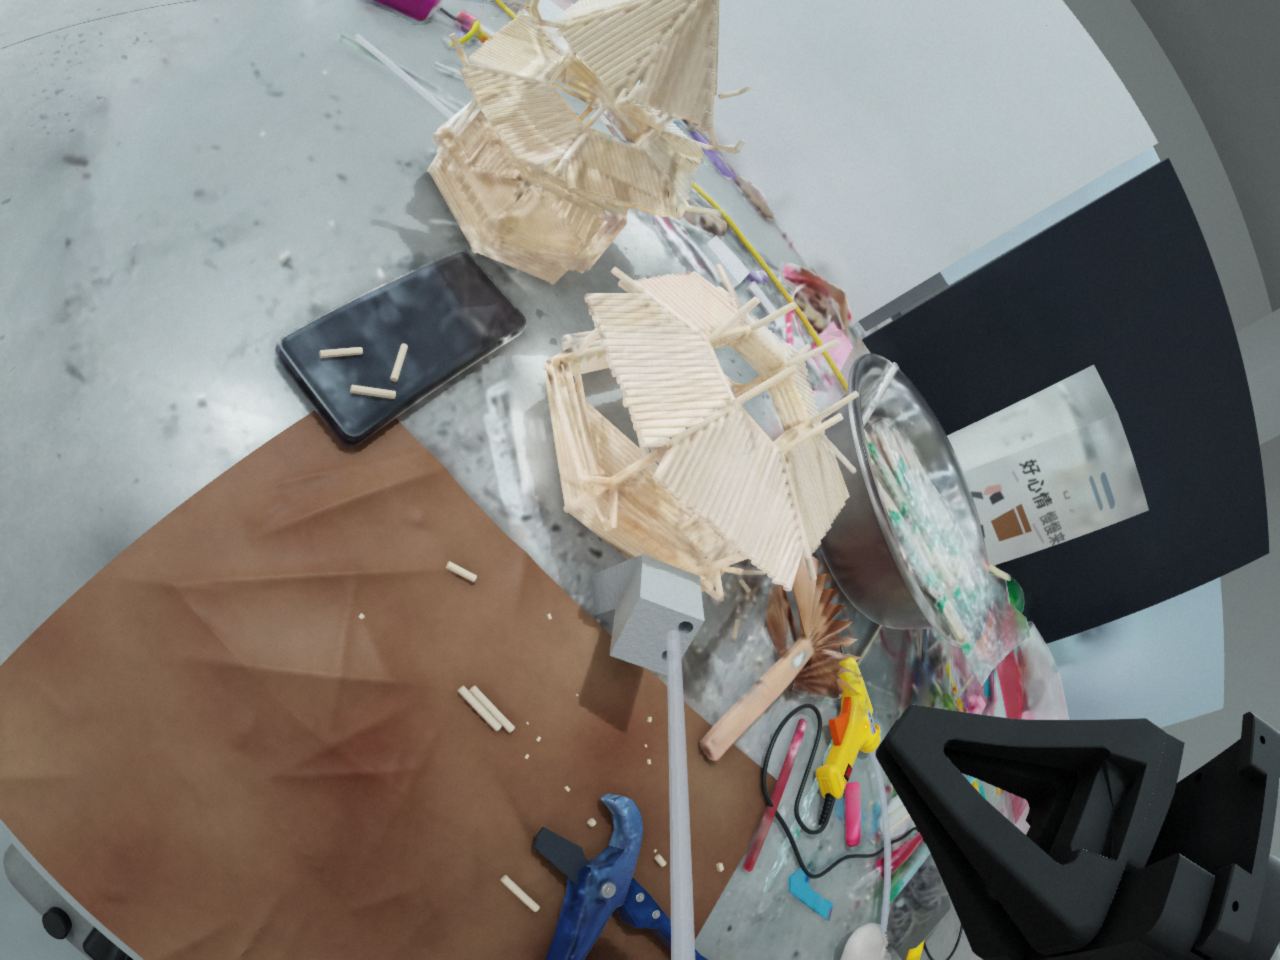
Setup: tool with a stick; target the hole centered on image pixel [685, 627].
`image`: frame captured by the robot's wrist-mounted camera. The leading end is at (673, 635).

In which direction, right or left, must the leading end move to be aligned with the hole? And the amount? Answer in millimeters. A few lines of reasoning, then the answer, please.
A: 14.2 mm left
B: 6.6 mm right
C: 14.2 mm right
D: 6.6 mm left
Leading end at (673, 635), hole at (685, 627)
Gap along the axis ≈ 1.7 mm
Pushed straight in, it lands at (673, 633)
Its miss has a component of 12.7 px left
Scale that way ≈ 1.93 px/mm
Offset = 12.7 / 1.93 = 6.6 mm
So: B

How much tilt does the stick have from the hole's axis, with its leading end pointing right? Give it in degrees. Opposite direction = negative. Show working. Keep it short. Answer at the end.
Leading end at (673, 635)
50 mm back along its center line: (675, 700)
If it were straight, that would be at (674, 700)
The difference has a component of 0.8 px right
At about 2.26 px/mm, that's 0.8 / 2.26 = 0.4 mm
Its back end leans asin(0.4 / 50) = 0° that way
So: 0

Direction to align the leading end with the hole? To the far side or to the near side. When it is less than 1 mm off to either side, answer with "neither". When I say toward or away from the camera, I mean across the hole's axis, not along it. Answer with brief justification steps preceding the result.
Leading end at (673, 635), hole at (685, 627)
Gap along the axis ≈ 1.7 mm
Pushed straight in, it lands at (673, 633)
Its miss has a component of 5.2 px to the far side
Scale that way ≈ 1.55 px/mm
Offset = 5.2 / 1.55 = 3.4 mm
So: near side

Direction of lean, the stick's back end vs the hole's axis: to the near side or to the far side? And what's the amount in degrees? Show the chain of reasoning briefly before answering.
If it were straight, the stick would be seen about 36° from end-on
It's seen about 37° from end-on
Its back end leans 37 - 36 = 1° to the far side, so its leading end points to the near side
So: 1° to the far side
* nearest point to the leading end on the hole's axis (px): (685, 629)
